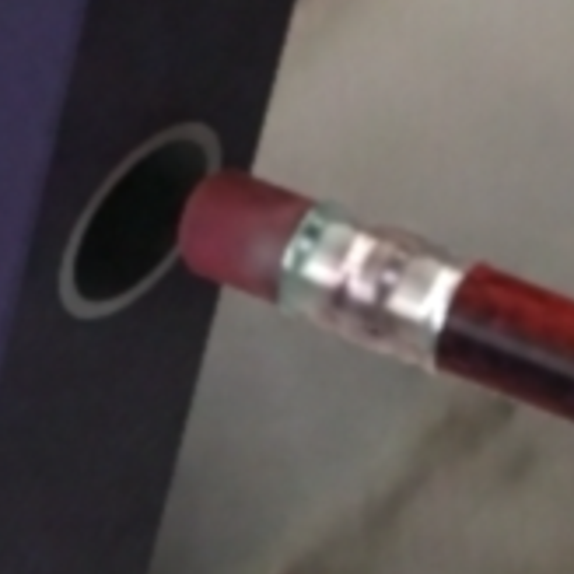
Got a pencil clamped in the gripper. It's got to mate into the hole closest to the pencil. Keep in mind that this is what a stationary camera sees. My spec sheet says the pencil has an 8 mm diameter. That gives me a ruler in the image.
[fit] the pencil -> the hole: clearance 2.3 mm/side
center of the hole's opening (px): [140, 220]
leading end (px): [199, 214]
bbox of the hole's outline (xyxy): [73, 138, 208, 302]
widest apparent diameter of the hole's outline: 194 px
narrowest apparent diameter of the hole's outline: 87 px
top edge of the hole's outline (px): [199, 142]
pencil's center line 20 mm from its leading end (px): [471, 321]
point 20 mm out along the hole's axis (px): [364, 388]
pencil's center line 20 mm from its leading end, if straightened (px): [426, 382]
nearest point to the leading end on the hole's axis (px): [182, 252]
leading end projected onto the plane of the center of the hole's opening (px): [158, 183]
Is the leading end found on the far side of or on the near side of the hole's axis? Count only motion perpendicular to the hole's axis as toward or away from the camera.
near side
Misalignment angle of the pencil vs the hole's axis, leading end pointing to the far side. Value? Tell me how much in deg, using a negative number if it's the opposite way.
-4
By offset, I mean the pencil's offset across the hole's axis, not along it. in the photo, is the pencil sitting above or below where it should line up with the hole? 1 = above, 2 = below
1
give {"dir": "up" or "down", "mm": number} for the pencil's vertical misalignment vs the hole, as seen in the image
{"dir": "up", "mm": 3}
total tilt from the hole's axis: 15°
